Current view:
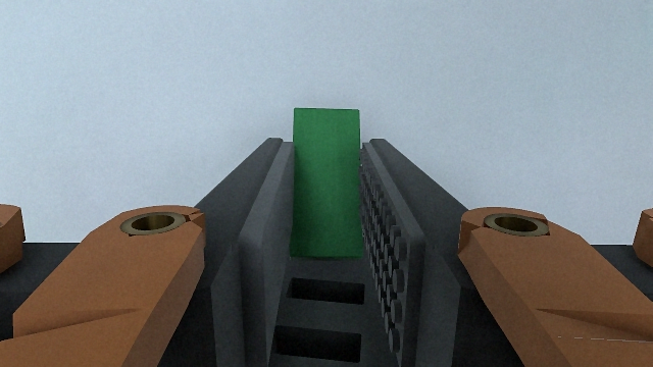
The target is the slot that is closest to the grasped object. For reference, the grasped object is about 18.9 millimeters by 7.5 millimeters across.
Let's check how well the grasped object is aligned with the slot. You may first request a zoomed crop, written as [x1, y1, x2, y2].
[160, 67, 460, 367]
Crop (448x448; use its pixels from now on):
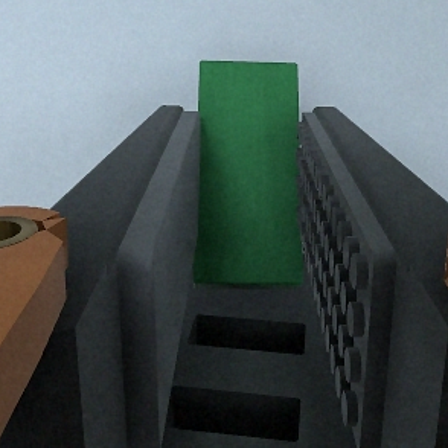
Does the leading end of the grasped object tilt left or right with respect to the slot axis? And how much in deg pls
1° right
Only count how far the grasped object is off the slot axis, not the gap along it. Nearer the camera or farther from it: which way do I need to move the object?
Nearer the camera.
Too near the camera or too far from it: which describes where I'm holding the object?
Too far from it.
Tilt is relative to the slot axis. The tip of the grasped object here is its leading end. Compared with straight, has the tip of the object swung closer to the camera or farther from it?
closer
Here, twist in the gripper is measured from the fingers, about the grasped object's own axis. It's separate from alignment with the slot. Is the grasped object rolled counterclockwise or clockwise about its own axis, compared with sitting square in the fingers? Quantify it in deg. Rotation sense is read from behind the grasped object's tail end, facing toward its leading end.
2° counterclockwise
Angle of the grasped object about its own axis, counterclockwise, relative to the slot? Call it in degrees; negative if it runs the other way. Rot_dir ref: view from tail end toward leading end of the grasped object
10
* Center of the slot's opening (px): (247, 333)
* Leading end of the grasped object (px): (247, 286)
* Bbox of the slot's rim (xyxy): [186, 314, 306, 355]
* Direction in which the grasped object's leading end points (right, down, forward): [0.00, 0.95, -0.30]
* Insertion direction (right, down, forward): [-0.01, 0.91, 0.41]
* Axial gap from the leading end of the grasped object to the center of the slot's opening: 5 mm
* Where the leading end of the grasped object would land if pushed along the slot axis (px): (246, 312)
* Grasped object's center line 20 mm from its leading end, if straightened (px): (248, 184)
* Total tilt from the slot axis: 42°
